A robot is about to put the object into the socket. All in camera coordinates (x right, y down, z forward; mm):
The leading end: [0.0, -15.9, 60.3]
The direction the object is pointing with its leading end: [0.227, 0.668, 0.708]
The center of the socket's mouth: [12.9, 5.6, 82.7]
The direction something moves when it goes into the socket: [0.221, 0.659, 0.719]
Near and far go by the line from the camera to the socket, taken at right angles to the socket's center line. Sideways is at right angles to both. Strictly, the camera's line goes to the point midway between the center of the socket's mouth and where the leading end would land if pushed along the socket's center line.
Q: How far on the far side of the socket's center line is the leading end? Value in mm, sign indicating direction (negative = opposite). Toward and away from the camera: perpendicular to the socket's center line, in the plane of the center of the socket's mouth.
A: +1.3

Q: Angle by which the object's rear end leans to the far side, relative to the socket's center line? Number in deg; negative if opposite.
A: +1

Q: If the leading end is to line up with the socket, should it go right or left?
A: Right
